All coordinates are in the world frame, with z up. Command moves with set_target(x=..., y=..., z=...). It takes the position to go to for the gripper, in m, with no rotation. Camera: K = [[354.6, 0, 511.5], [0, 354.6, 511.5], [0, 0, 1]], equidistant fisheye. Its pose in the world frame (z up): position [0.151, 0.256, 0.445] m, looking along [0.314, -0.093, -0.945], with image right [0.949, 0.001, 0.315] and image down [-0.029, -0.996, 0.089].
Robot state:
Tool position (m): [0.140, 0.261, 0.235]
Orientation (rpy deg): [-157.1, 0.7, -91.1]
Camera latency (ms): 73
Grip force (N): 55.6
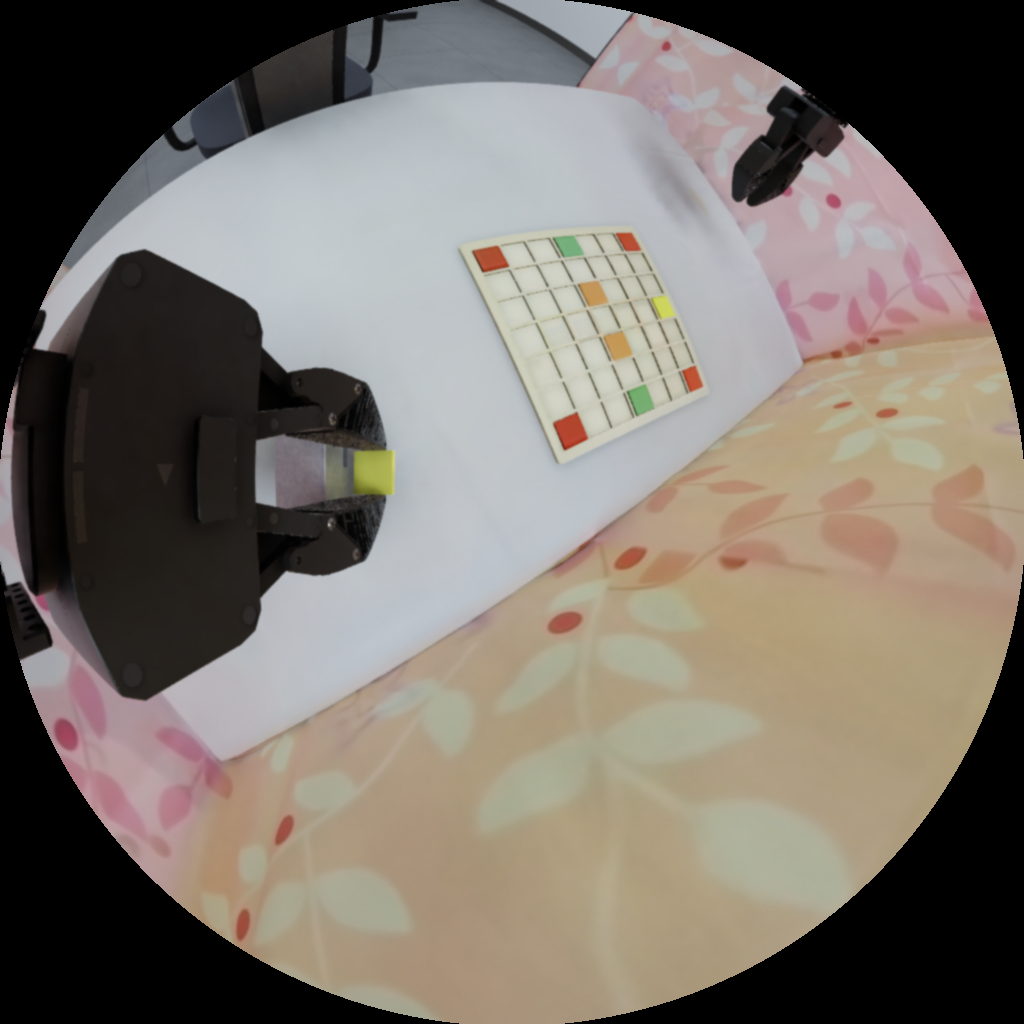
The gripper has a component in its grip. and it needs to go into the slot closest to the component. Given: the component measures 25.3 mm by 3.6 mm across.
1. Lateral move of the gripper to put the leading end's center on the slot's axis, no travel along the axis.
set_target(x=0.138, y=0.278, z=0.240)
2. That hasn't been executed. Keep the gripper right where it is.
set_target(x=0.140, y=0.261, z=0.235)
